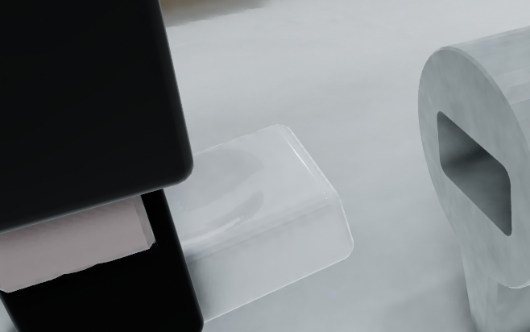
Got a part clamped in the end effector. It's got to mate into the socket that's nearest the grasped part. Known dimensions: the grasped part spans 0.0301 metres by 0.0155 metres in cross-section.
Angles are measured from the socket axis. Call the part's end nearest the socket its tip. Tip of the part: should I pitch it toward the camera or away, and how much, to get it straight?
Away, 1.9°
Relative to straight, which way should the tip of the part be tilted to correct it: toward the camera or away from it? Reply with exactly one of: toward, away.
away
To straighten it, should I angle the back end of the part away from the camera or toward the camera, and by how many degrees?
Toward the camera, 1.9 degrees
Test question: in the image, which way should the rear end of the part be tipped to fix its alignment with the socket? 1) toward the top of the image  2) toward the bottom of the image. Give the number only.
1
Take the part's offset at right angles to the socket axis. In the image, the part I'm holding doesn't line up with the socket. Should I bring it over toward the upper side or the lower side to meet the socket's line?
lower
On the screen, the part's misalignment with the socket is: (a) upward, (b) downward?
(a) upward
